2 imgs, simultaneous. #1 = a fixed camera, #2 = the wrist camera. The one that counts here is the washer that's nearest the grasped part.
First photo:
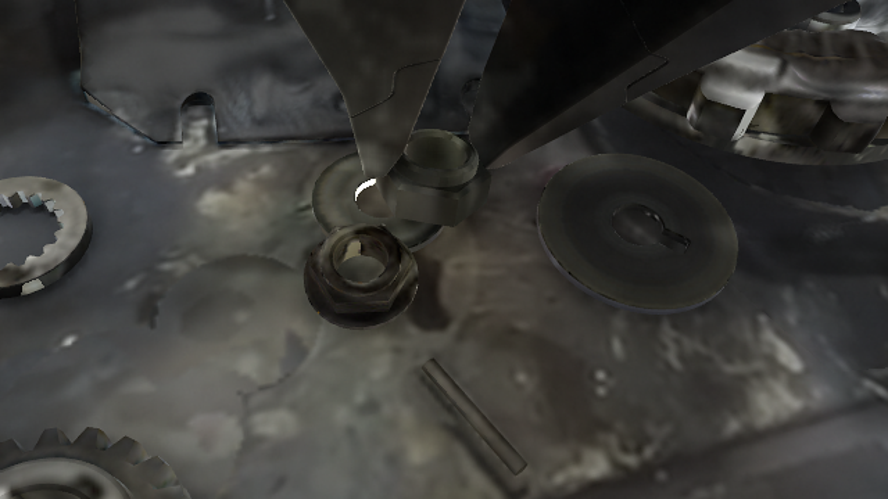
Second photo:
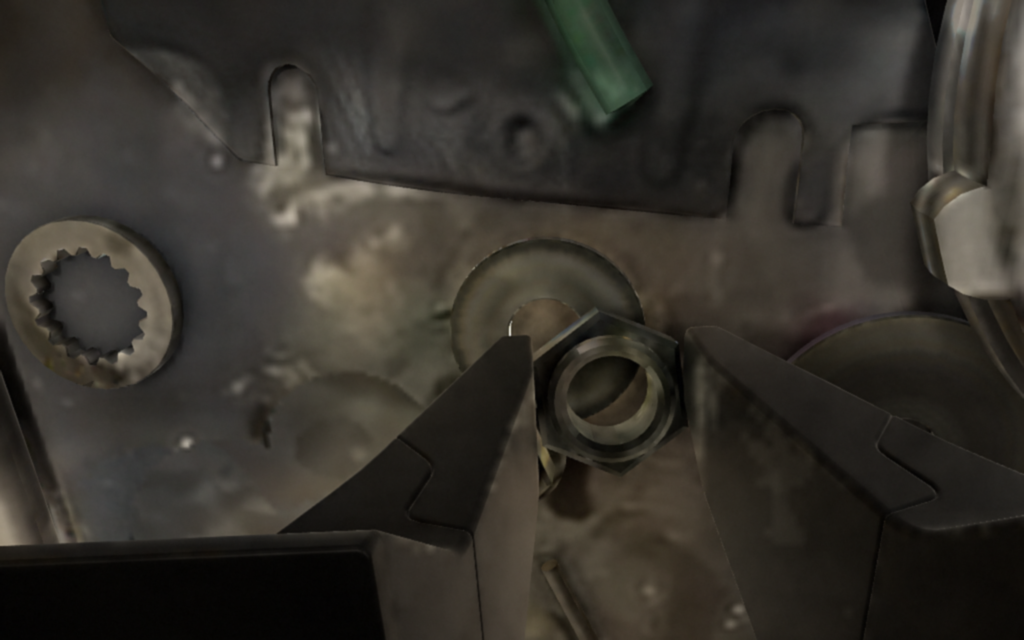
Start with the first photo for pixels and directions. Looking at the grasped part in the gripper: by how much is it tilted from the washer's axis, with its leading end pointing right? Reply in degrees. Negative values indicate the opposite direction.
-2.3

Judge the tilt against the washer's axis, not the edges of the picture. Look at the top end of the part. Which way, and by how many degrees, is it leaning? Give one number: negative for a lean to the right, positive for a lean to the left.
-2.3°

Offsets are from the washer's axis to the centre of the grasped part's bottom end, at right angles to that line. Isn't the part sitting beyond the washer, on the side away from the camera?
No

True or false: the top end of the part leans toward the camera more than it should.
False

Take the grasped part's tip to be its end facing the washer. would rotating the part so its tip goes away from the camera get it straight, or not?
yes

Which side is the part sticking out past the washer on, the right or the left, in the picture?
right

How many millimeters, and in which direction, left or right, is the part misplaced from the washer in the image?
10.0 mm, right
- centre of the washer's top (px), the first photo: (381, 196)
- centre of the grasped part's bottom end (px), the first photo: (430, 193)
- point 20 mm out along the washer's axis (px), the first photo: (383, 126)
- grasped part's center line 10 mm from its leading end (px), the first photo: (436, 151)
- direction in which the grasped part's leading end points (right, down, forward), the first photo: [-0.13, 0.76, 0.64]
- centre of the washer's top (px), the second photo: (546, 335)
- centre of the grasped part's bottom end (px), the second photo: (605, 385)
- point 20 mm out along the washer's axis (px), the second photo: (533, 389)
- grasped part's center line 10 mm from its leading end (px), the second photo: (612, 401)
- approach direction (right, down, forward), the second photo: [0.12, -0.32, 0.94]
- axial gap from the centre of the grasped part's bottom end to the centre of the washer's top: 5.3 mm
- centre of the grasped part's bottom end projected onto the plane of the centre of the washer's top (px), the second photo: (606, 371)
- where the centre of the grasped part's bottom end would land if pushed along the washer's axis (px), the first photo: (428, 210)

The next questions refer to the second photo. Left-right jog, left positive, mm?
9.5 mm
